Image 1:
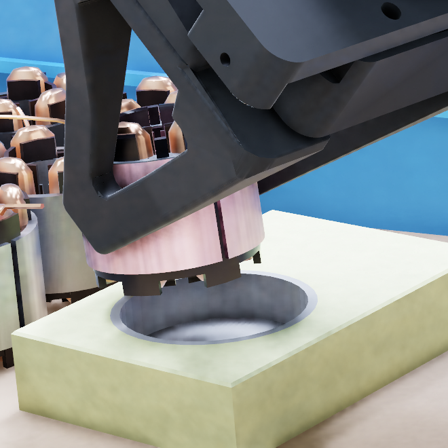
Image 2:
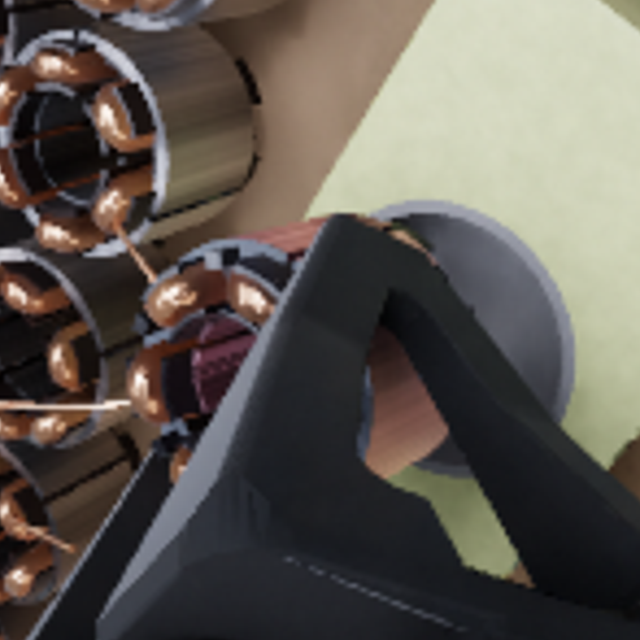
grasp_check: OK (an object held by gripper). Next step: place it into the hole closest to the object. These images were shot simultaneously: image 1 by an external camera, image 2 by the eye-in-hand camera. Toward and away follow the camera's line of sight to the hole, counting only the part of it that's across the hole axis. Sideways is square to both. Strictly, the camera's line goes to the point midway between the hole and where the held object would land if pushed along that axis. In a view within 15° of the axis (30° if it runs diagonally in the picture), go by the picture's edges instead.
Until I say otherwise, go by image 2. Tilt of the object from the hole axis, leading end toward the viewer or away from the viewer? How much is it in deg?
1° toward

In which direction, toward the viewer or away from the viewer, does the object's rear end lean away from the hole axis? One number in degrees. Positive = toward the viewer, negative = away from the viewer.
-1

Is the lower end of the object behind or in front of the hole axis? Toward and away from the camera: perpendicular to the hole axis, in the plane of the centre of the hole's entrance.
behind
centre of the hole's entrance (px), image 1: x=213, y=306
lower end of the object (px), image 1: x=179, y=271
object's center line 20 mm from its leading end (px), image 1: x=164, y=178
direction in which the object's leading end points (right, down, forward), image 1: [0.15, 0.97, 0.20]
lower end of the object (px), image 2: x=374, y=336
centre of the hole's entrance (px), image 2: x=439, y=343
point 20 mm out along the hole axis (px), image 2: x=371, y=389
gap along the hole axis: 7.2 mm
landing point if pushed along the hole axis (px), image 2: x=398, y=321
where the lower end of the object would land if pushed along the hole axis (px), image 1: x=182, y=303

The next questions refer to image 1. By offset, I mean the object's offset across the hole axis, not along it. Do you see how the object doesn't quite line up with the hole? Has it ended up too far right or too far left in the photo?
It's ended up too far left.

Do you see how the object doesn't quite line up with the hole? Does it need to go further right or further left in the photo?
It needs to go further right.
